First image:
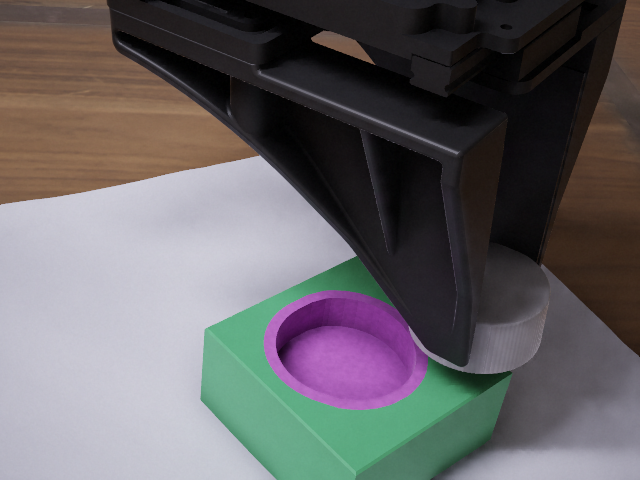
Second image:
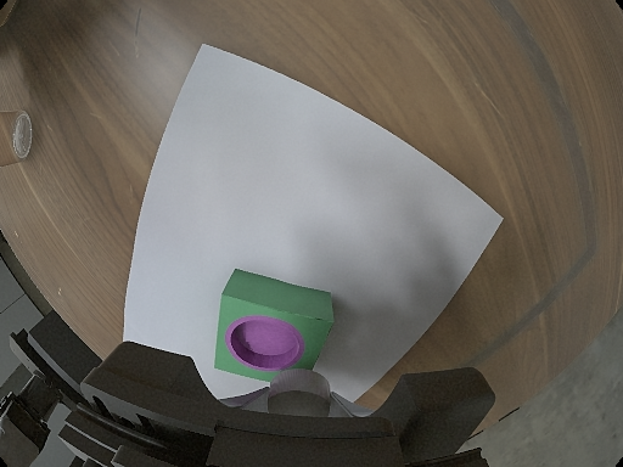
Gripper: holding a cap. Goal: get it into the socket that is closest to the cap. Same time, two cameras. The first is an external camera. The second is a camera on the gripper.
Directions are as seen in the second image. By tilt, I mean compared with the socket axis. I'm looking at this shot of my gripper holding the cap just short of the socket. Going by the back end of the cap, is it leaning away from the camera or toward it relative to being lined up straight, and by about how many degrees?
Toward the camera, 4.9°
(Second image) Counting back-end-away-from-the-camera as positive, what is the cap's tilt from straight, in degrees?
-4.9 degrees
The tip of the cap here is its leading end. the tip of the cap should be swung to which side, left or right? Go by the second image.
left
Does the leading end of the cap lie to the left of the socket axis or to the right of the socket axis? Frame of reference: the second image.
right
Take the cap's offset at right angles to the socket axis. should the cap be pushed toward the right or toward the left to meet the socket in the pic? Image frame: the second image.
toward the left
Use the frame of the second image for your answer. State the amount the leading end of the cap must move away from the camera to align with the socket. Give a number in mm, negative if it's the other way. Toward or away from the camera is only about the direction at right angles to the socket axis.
-26.3
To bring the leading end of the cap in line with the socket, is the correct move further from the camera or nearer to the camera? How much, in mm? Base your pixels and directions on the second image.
nearer, 26.3 mm
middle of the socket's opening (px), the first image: (346, 346)
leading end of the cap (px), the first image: (477, 329)
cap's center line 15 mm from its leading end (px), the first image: (483, 287)
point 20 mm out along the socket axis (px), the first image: (356, 293)
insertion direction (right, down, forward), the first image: [-0.12, 0.78, 0.62]
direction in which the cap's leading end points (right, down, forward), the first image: [-0.03, 0.80, 0.59]
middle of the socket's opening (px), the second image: (264, 345)
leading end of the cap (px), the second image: (301, 388)
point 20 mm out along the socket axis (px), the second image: (259, 371)
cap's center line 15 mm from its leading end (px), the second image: (300, 407)
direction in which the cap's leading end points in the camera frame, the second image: [0.01, -0.26, 0.96]
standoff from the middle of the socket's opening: 9.2 mm
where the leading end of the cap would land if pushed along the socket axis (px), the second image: (301, 377)
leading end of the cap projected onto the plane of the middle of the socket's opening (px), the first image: (470, 352)
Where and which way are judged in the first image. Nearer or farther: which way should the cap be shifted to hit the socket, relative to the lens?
Nearer
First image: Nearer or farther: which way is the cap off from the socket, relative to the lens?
Farther
